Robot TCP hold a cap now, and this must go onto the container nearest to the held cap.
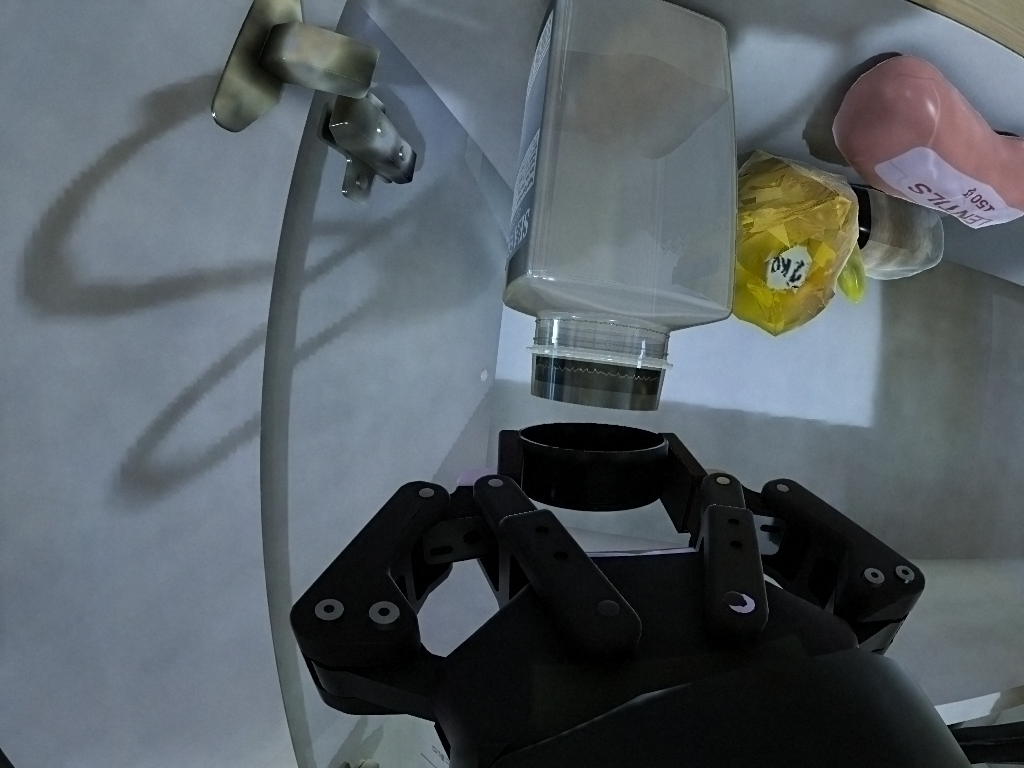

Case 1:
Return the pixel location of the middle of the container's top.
[594, 401]
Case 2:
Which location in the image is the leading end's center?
[592, 435]
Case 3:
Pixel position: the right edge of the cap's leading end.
[668, 438]
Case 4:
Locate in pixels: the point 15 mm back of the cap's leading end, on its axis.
[589, 475]
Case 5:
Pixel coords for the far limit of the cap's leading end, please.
[593, 422]
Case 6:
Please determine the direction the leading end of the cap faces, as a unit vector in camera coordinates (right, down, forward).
[0.03, -1.00, -0.08]
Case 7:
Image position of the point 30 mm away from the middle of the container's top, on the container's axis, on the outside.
[583, 477]
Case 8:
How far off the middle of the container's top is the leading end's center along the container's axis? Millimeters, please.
11.3 mm
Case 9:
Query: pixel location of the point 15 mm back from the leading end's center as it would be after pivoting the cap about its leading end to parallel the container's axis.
[586, 475]
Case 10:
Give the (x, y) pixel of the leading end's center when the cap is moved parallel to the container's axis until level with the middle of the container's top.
[596, 403]
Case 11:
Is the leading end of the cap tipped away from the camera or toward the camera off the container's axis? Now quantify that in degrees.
Toward, 2°
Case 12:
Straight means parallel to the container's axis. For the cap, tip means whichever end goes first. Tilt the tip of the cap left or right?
Right
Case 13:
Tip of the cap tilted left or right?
Left
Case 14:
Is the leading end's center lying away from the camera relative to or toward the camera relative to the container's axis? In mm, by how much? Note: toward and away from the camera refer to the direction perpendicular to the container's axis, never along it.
Unclear from this view: probably between 17.0 mm toward and 3.0 mm away. I'd look again from closer, or from another side.
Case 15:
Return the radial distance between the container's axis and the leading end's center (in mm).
10.6 mm
